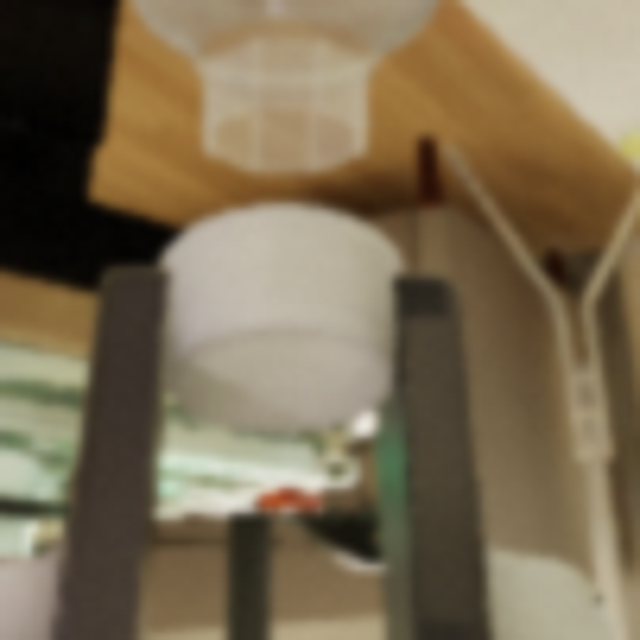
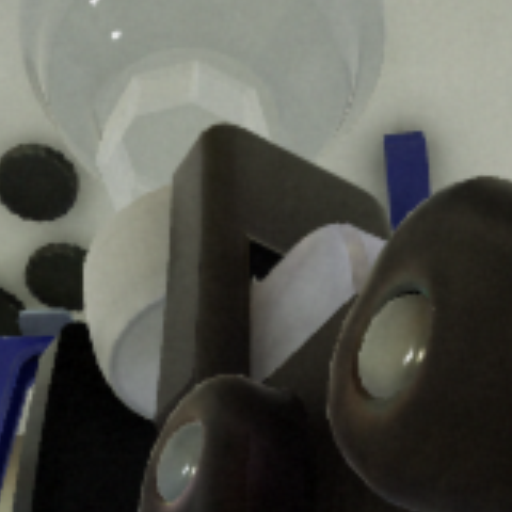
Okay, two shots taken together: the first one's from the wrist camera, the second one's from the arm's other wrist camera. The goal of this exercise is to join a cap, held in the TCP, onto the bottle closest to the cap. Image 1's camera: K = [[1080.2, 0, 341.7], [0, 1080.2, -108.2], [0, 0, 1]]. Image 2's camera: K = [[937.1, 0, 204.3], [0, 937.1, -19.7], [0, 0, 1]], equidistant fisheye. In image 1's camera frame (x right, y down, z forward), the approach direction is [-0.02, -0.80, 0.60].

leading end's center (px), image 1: [281, 273]
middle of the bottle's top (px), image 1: [284, 140]
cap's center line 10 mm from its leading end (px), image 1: [280, 356]
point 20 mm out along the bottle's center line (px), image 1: [282, 297]
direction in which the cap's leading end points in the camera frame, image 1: [-0.03, -0.64, 0.76]
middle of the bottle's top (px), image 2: [184, 170]
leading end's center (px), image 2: [208, 272]
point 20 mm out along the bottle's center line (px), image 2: [172, 265]
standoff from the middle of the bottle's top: 18.6 mm
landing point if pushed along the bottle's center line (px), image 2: [214, 183]
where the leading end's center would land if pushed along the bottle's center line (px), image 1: [284, 126]
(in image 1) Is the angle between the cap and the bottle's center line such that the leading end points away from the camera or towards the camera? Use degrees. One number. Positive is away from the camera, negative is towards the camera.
+13
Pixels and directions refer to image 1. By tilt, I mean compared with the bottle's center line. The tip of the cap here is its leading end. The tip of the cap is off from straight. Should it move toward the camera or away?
toward
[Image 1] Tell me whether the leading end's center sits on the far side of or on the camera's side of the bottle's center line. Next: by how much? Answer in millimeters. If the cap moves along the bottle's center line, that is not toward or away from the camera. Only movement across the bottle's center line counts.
camera's side, 4.4 mm
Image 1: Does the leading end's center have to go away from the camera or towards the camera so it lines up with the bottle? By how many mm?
away, 4.4 mm
